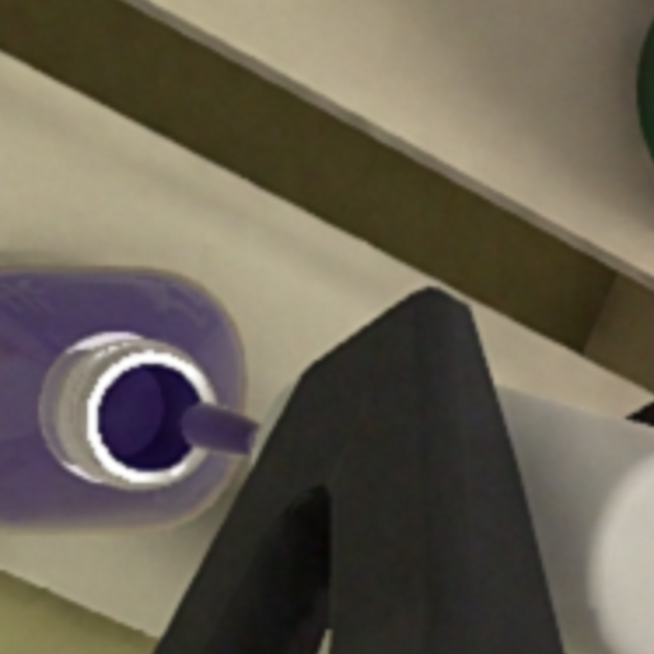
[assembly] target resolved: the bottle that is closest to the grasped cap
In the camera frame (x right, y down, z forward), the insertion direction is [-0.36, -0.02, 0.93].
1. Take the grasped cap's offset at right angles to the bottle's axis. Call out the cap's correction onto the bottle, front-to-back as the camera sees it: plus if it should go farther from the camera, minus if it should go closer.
-2.8 mm
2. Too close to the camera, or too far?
Too far.
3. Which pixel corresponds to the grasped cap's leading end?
[196, 423]
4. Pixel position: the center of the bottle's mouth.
[151, 417]
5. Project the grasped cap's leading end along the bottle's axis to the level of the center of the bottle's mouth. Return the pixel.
[183, 420]
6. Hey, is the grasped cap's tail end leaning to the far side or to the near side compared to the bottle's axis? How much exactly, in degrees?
9 degrees to the far side
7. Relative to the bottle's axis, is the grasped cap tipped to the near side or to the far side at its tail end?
far side
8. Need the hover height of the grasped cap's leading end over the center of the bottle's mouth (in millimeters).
4.0
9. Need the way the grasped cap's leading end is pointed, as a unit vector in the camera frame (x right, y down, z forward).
[-0.50, -0.07, 0.87]
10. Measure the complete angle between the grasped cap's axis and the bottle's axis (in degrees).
9
